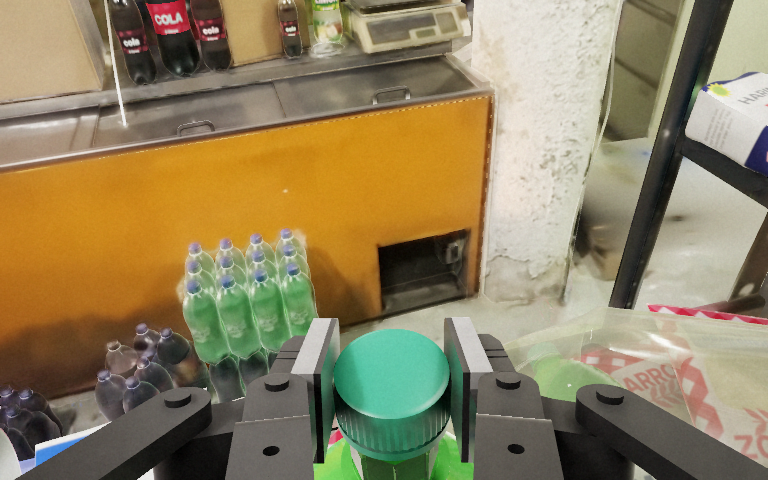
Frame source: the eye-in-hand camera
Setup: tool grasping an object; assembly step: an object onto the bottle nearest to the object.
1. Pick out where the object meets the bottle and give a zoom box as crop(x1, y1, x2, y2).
crop(310, 320, 470, 480)
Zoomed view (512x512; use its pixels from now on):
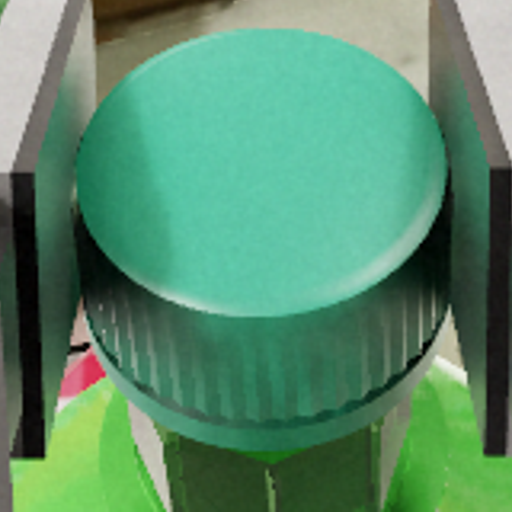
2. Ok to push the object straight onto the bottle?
Not yet. Shift the object 1.5 mm away from the camera. Then push it straight on.
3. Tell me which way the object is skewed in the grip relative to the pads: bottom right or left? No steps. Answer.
right
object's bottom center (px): (267, 283)
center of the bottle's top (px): (267, 343)
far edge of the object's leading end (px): (257, 142)
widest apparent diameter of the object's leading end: 369 px
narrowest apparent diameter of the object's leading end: 308 px
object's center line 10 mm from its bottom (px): (263, 206)
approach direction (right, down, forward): [0.05, 0.81, 0.58]
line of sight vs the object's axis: 37°
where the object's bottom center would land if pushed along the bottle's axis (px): (272, 358)
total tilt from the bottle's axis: 0°
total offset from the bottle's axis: 1.6 mm
